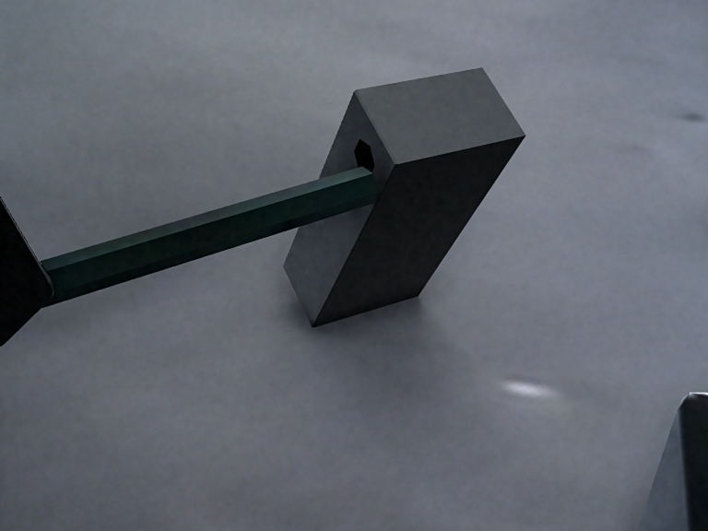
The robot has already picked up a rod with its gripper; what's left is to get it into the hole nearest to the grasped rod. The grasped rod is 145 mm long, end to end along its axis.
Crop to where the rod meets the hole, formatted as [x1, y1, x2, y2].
[210, 50, 450, 290]
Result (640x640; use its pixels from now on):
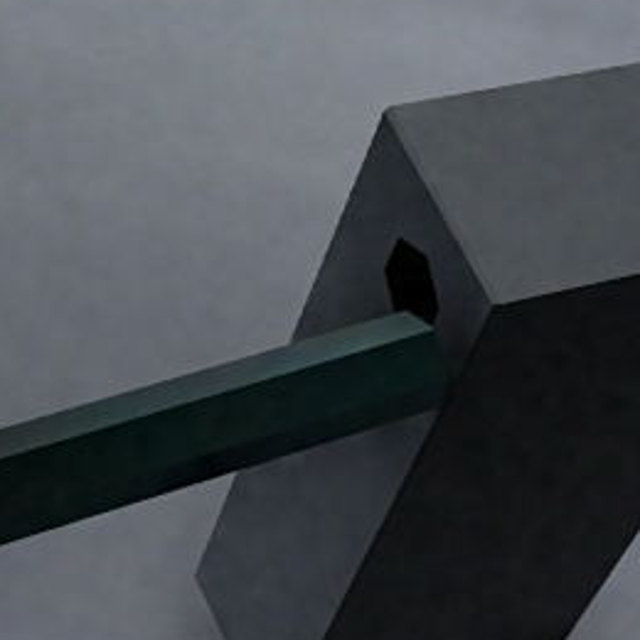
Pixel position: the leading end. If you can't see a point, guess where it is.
(421, 359)
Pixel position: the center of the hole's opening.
(411, 289)
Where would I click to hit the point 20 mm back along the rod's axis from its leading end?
(193, 428)
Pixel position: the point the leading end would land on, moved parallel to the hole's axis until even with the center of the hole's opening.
(453, 352)
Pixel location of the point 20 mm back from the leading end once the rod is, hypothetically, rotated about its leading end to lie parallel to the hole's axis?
(189, 412)
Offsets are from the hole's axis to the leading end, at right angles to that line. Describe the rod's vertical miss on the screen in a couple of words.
Too far down
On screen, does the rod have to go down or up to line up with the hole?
Up
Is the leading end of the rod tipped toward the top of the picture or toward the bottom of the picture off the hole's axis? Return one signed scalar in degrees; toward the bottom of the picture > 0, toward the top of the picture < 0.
-3
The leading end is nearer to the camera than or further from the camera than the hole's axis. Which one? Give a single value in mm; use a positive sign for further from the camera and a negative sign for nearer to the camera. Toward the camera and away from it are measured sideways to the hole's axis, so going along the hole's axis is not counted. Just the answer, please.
-5
